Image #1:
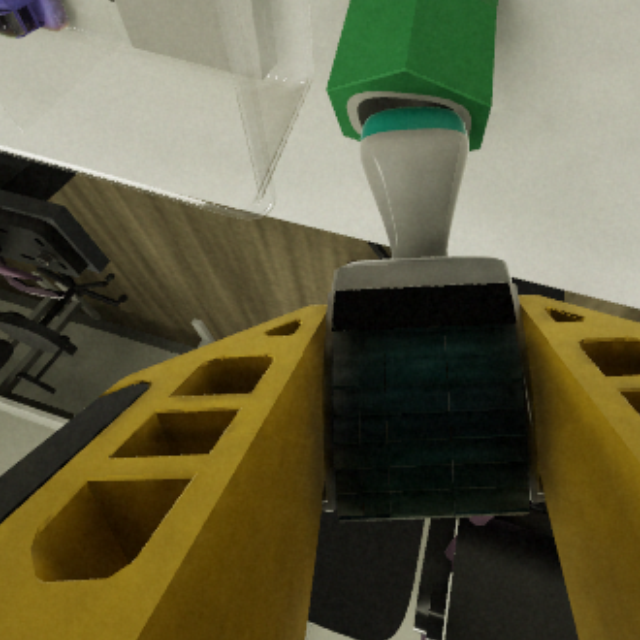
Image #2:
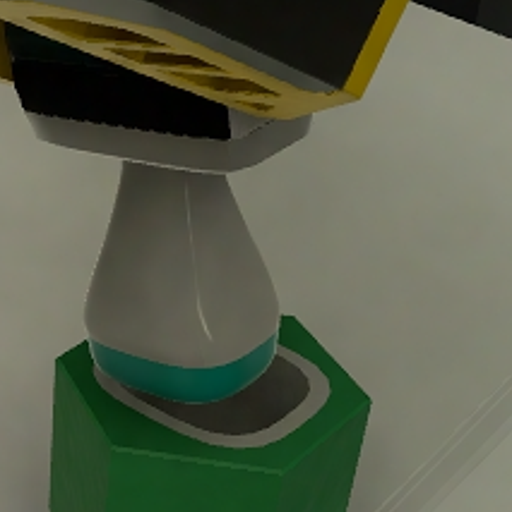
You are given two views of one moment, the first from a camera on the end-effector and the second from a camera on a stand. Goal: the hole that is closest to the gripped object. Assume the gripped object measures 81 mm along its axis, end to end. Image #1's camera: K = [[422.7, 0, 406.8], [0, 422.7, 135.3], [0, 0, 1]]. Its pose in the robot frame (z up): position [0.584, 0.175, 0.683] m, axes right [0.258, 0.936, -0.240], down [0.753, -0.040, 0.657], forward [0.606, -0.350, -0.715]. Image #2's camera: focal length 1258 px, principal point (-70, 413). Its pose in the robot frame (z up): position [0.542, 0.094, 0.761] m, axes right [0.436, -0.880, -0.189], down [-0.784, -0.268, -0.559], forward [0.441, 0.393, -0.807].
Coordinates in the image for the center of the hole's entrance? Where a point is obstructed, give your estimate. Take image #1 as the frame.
(408, 123)
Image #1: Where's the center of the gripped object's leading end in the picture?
(412, 121)
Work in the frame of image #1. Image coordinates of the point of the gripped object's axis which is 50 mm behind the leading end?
(423, 327)
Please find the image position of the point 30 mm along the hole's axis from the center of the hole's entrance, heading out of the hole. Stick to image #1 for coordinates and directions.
(392, 228)
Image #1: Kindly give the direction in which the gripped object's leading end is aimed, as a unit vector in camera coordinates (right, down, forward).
[-0.04, -0.88, 0.48]
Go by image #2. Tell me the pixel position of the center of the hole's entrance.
(209, 376)
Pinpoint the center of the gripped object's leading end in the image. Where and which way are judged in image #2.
(183, 374)
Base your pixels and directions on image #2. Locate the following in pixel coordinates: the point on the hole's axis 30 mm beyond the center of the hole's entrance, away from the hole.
(232, 205)
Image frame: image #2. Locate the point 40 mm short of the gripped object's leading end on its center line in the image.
(168, 125)
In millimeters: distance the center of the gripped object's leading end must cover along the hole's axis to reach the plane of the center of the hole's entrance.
2 mm
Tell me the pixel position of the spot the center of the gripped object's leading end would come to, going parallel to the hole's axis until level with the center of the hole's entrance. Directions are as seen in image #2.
(181, 386)
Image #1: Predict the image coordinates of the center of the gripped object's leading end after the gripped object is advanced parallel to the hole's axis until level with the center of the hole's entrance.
(413, 114)
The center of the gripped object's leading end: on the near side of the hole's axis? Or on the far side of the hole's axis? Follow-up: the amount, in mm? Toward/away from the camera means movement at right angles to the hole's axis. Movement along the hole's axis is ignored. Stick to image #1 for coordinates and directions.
Near side, 5 mm
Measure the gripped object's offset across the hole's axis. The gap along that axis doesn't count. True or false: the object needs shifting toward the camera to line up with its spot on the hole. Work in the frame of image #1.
False
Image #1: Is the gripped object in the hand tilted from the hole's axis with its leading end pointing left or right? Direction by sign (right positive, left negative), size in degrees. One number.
-10
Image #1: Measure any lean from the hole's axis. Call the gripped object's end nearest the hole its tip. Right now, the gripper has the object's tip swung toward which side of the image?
Left
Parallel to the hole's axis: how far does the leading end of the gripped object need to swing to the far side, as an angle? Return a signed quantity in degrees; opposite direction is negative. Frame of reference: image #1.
-1
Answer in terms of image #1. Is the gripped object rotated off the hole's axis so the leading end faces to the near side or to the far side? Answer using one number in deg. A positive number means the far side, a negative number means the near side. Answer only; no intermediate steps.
1
